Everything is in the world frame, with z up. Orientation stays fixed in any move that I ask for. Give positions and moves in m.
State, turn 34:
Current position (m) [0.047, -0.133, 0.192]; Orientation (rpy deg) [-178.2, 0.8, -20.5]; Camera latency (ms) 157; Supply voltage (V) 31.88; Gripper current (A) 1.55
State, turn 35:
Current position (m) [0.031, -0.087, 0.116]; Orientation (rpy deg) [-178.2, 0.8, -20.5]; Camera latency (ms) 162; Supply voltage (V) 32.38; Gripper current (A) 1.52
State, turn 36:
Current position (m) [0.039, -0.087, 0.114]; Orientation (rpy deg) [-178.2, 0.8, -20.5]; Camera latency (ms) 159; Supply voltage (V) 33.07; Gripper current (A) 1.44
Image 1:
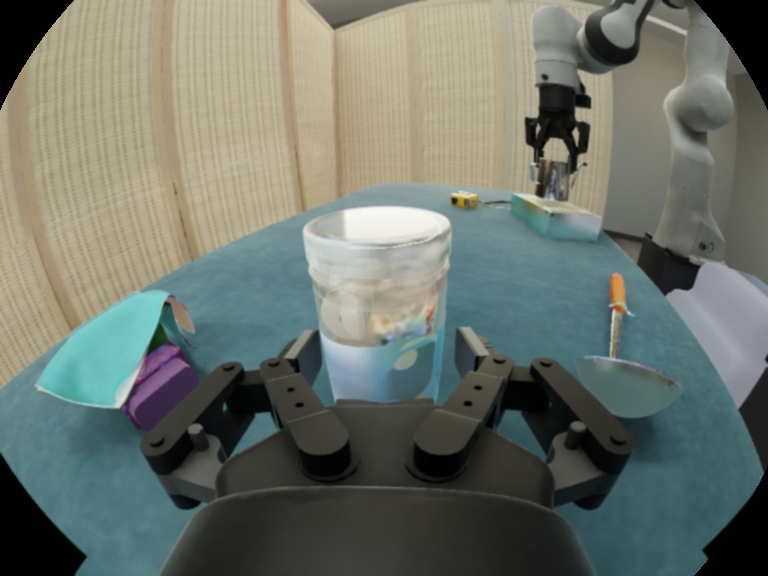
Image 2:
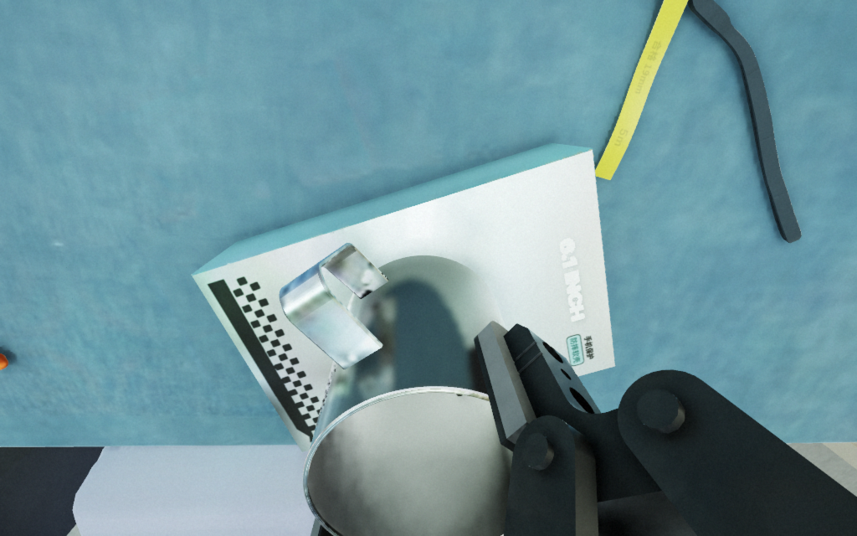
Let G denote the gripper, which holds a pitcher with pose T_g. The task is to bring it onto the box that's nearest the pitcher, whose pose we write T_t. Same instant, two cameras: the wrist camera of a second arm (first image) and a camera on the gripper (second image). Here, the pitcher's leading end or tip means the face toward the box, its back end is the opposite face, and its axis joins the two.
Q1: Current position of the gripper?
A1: [0.039, -0.087, 0.114]
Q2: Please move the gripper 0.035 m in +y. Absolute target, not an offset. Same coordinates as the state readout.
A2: [0.039, -0.052, 0.114]
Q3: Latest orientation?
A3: [-178.2, 0.8, -20.5]
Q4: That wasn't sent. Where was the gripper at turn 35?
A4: [0.031, -0.087, 0.116]
